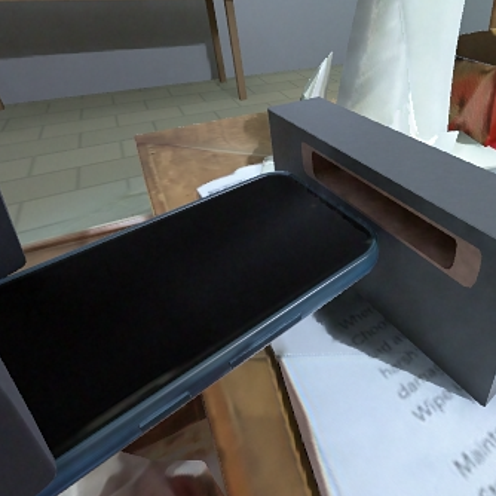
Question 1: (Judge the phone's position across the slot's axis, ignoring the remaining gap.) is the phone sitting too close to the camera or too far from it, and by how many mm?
too far from the camera, 26.8 mm
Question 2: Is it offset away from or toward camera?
Away
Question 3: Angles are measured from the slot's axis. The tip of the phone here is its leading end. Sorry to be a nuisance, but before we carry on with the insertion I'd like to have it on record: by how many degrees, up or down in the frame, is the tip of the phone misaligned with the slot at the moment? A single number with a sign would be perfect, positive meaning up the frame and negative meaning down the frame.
+4°
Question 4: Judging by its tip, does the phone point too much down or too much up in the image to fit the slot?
up
